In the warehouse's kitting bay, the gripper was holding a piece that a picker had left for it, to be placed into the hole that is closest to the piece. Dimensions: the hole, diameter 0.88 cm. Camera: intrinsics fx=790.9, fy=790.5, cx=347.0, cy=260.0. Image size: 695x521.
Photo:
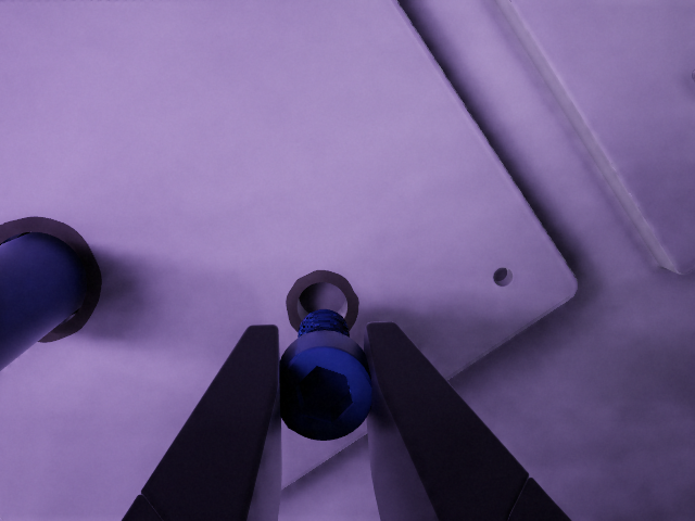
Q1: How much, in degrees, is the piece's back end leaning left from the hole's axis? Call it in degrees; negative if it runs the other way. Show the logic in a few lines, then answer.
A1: Leading end at [323, 332]
20 mm back along its center line: [323, 370]
If it were straight, that would be at [324, 372]
The difference has a component of 0.2 px left
At about 7.31 px/mm, that's 0.2 / 7.31 = 0.0 mm
Its back end leans asin(0.0 / 20) = 0° that way
Final answer: 0
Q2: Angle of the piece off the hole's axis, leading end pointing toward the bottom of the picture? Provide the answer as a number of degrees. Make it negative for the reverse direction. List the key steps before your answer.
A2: Leading end at [323, 332]
20 mm back along its center line: [323, 370]
If it were straight, that would be at [324, 372]
The difference has a component of 1.7 px toward the top of the picture
At about 6.99 px/mm, that's 1.7 / 6.99 = 0.2 mm
Its back end leans asin(0.2 / 20) = 1° that way, so its leading end points toward the bottom of the picture
Final answer: 1
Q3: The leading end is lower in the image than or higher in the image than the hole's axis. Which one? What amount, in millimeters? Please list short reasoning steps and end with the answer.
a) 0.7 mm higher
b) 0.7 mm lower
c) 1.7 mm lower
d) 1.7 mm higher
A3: Leading end at [323, 332], hole at [322, 306]
Gap along the axis ≈ 10.4 mm
Pushed straight in, it lands at [323, 316]
Its miss has a component of 9.2 px toward the bottom of the picture
Scale that way ≈ 5.57 px/mm
Offset = 9.2 / 5.57 = 1.7 mm
Final answer: c
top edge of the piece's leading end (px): [323, 307]
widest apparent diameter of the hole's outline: 51 px
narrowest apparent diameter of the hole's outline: 49 px
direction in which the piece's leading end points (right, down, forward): [-0.03, -0.17, 0.98]
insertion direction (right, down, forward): [-0.03, -0.18, 0.98]
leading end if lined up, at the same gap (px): [322, 322]
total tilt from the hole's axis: 1 deg
